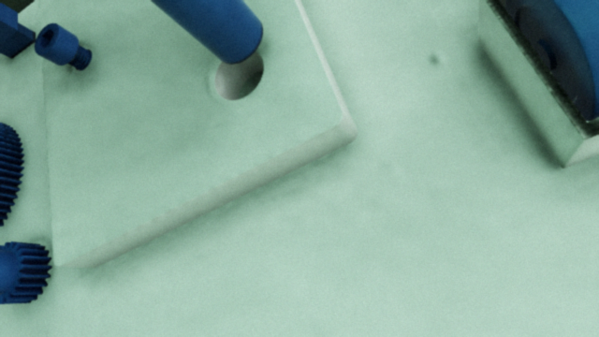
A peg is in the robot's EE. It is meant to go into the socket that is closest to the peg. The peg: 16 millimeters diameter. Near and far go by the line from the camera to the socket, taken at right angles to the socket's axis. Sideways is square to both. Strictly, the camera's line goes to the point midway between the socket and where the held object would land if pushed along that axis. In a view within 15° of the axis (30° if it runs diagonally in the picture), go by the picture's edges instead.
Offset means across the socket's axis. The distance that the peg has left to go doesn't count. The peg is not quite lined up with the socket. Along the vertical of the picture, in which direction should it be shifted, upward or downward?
Downward
